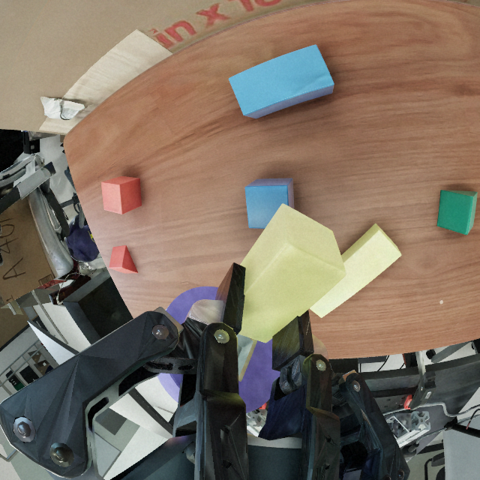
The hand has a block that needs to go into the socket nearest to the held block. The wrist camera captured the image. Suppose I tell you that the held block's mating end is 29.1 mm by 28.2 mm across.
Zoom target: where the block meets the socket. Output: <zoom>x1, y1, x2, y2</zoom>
<zoom>140, 180, 420, 460</zoom>
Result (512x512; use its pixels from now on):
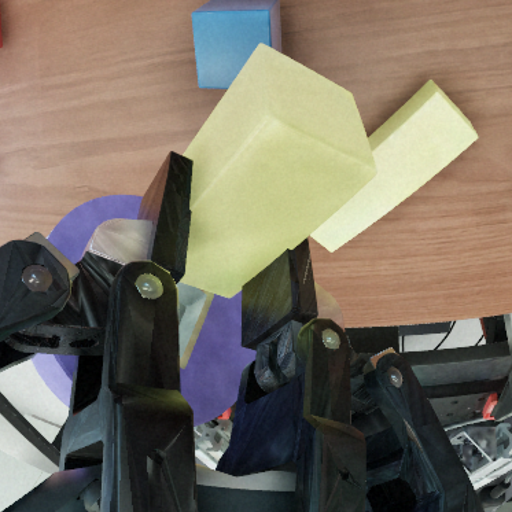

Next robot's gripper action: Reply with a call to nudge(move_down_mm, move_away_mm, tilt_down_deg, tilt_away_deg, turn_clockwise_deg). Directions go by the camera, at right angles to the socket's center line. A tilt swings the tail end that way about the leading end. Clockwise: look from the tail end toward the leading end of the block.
nudge(9.8, 0.2, 5, 6, 16)

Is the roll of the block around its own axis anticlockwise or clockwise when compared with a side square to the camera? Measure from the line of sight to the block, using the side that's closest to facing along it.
Anticlockwise

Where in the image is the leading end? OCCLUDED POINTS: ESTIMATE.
(191, 244)

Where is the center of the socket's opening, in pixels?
(162, 302)

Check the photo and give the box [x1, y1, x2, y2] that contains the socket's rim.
[109, 248, 207, 359]

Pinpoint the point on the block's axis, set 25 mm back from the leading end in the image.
(235, 197)

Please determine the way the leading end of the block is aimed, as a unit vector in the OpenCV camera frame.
[-0.44, 0.69, 0.58]

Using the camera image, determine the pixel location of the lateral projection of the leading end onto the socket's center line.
(211, 270)

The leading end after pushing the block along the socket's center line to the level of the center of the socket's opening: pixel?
(145, 279)
